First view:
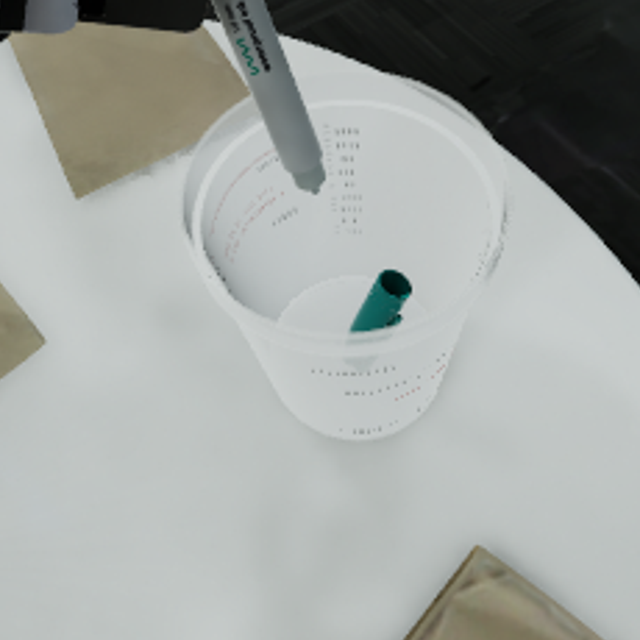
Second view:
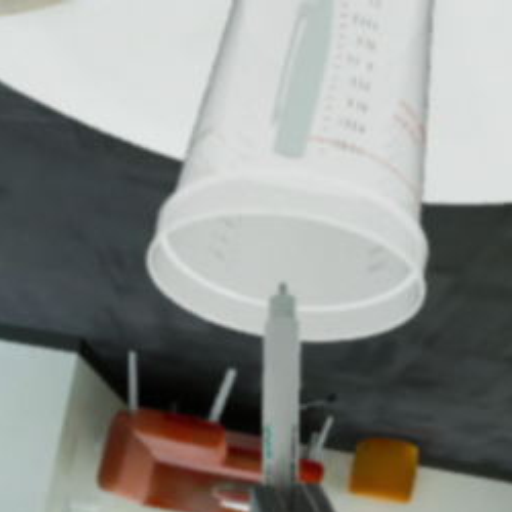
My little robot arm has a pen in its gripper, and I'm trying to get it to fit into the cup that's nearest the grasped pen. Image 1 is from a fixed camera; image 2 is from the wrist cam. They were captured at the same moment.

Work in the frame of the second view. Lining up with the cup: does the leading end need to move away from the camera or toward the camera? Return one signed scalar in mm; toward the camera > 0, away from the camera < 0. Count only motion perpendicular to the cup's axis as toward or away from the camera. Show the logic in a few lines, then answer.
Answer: The second view: leading end at (282, 283), cup at (280, 290)
The first view: leading end at (316, 193), cup at (339, 183)
Let g be the gap along the axis, d the offset away from the second view's camera, and s the offset to the right in the second view
s ≈ 0.3 mm
In the second view it looks -2.5 mm out along the axis: 0.91 g + 0.41 d = -2.5
In the first view it looks -6.7 mm across the axis (right is positive): 0.88 d - 0.47 s = -6.7
Solving: g = 0.6 mm, d = -7.5 mm
Final answer: -7.5
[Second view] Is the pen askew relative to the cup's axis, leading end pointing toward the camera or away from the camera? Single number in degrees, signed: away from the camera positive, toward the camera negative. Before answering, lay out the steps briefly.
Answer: If it were straight, the pen would be seen about 65° from end-on
It's seen about 58° from end-on
Its rear end leans 65 - 58 = 7° toward the camera, so its leading end points away from the camera
Final answer: 7
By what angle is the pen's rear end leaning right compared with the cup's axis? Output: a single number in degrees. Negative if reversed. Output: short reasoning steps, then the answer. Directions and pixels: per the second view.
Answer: Leading end at (282, 283)
50 mm back along its center line: (280, 425)
If it were straight, that would be at (255, 428)
The difference has a component of 23.4 px right
At about 3.11 px/mm, that's 23.4 / 3.11 = 7.5 mm
Its rear end leans asin(7.5 / 50) = 9° that way, so its leading end points left
Final answer: 9
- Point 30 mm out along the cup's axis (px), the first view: (333, 112)
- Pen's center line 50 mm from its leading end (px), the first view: (262, 62)
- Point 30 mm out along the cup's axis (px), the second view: (264, 374)
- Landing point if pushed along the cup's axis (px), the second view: (282, 281)
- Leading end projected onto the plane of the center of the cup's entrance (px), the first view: (316, 194)
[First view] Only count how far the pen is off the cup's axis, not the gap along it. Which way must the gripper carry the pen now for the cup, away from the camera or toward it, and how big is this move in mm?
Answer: Away from the camera, 3.0 mm.
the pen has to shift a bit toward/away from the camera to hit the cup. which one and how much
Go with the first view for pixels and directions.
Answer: away, 3.0 mm
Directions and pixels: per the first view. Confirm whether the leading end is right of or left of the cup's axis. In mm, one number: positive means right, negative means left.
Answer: -6.8
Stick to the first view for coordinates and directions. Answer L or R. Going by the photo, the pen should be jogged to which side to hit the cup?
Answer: R
